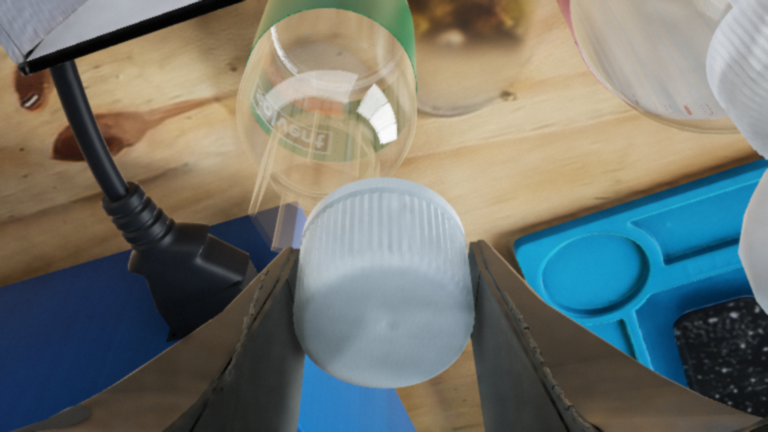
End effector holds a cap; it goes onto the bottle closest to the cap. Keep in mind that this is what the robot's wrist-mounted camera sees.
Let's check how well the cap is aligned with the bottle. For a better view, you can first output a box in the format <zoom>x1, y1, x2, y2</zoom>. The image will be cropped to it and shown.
<zoom>180, 0, 590, 410</zoom>
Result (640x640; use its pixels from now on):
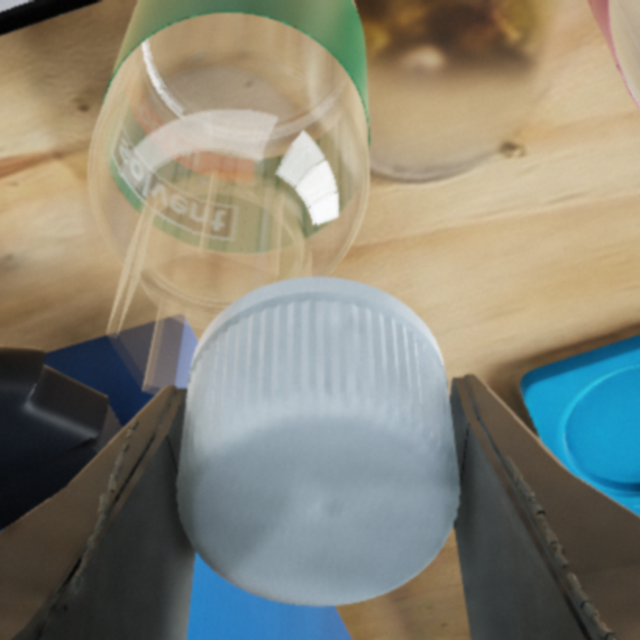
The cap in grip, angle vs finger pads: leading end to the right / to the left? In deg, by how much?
0.6° left
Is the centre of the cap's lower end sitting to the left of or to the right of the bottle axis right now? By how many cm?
1.4 cm right
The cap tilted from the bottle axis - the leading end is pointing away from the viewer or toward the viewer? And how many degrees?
1.4° away
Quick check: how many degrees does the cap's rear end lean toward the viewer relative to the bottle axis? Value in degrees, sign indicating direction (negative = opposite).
1.4
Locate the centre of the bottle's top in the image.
(207, 335)
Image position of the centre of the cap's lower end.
(317, 383)
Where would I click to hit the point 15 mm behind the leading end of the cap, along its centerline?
(317, 463)
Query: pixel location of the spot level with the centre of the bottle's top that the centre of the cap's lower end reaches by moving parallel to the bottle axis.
(317, 336)
